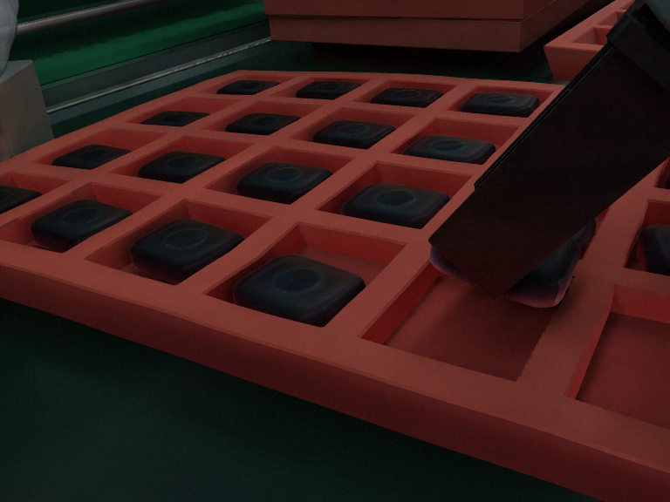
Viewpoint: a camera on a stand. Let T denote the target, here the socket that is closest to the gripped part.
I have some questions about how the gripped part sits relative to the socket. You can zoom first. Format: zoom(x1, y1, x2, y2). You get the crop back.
zoom(270, 100, 670, 500)
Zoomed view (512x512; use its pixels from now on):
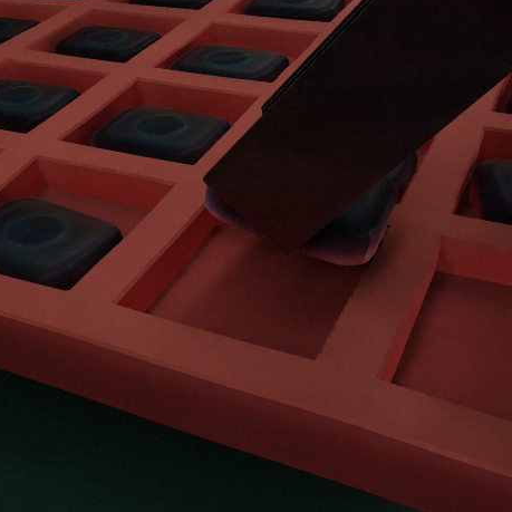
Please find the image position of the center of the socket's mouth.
(258, 262)
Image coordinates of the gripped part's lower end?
(296, 210)
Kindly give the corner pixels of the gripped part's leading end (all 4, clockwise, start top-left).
(240, 154), (394, 207), (363, 278), (193, 213)
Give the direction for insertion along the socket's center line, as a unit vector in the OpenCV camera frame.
[0.08, 0.88, 0.48]
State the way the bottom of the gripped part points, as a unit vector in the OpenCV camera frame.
[-0.09, 0.82, 0.56]
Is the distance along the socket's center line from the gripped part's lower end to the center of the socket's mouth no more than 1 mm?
No
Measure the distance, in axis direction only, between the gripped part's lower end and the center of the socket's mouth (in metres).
0.0101
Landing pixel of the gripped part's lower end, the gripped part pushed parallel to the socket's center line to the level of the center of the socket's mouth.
(295, 240)
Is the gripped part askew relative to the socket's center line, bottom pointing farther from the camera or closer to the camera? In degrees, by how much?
4° farther
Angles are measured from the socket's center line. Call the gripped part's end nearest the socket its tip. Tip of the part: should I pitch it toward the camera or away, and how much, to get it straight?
Toward, 4°
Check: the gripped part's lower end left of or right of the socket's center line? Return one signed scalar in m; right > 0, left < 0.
0.0100
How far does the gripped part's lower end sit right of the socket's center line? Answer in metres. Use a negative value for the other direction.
0.0100
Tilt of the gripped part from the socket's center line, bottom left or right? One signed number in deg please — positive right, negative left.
-11
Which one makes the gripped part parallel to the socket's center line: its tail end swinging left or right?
Left
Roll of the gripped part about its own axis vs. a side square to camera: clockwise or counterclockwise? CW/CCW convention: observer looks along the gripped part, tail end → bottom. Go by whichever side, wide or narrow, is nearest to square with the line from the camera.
Clockwise
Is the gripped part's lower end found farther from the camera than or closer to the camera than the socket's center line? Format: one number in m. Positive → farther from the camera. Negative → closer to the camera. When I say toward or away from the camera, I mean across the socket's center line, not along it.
0.0124
